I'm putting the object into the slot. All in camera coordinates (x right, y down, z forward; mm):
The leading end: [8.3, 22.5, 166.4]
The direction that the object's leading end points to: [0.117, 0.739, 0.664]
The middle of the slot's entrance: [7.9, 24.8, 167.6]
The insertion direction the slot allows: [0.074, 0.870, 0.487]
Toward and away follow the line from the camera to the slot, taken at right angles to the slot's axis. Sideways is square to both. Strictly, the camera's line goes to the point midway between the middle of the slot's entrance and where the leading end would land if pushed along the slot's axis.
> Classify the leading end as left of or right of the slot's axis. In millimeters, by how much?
Right, 1 mm

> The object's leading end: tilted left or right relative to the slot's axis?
Right

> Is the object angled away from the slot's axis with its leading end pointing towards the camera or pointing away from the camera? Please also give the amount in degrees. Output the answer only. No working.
Away, 12.7°

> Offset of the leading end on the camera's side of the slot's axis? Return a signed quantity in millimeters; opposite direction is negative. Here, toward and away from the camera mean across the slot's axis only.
0
